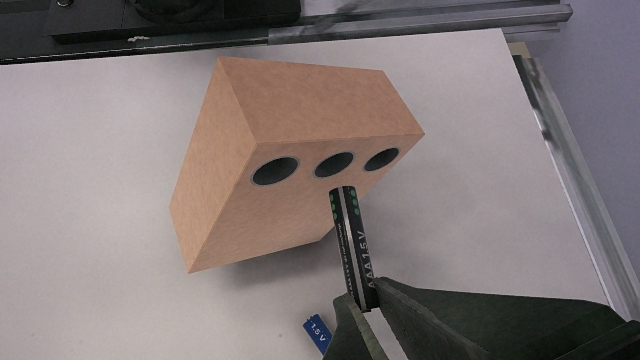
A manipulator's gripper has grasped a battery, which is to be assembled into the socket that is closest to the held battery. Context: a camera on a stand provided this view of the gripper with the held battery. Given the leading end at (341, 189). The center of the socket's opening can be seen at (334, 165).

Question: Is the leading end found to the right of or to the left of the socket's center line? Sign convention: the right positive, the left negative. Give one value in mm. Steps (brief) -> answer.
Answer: Leading end at (341, 189), socket at (334, 165)
Gap along the axis ≈ 9.2 mm
Pushed straight in, it lands at (331, 169)
Its miss has a component of 4.4 px to the left
Scale that way ≈ 2.63 px/mm
Offset = 4.4 / 2.63 = 1.7 mm
=> -1.7

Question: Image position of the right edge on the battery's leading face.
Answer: (355, 186)

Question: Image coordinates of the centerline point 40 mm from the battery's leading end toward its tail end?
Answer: (363, 299)

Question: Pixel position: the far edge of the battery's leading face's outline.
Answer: (343, 192)
